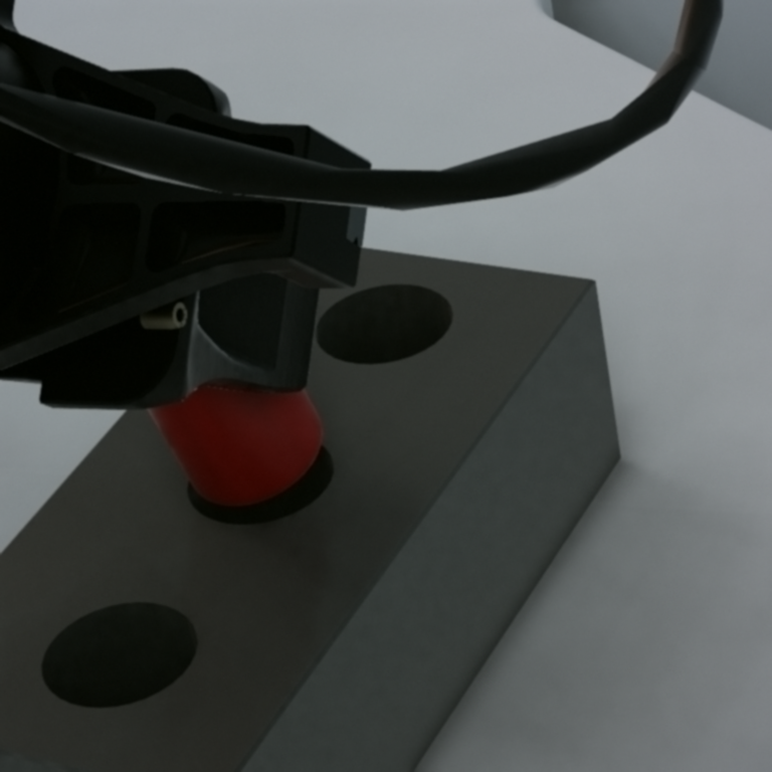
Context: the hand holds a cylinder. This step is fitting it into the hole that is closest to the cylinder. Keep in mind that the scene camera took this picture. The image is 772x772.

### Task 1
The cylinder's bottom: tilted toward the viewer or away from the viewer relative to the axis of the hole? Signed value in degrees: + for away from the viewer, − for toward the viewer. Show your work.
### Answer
If it were straight, the cylinder would be seen about 55° from end-on
It's seen about 50° from end-on
Its top leans 55 - 50 = 5° toward the viewer, so its bottom points away from the viewer
=> 5
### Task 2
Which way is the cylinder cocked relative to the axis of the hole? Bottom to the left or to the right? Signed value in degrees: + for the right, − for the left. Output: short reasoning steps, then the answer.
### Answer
Bottom at (257, 454)
10 mm back along its center line: (237, 419)
If it were straight, that would be at (247, 412)
The difference has a component of 11.5 px to the left
At about 5.38 px/mm, that's 11.5 / 5.38 = 2.1 mm
Its top leans asin(2.1 / 10) = 12° that way, so its bottom points to the right
=> 12
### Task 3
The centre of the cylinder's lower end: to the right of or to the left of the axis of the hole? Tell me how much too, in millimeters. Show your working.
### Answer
Bottom at (257, 454), hole at (260, 477)
Gap along the axis ≈ 5.5 mm
Pushed straight in, it lands at (263, 477)
Its miss has a component of 2.7 px to the right
Scale that way ≈ 5.29 px/mm
Offset = 2.7 / 5.29 = 0.5 mm
=> 0.5 mm right
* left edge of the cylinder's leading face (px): (192, 481)
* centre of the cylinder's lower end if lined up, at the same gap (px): (255, 454)
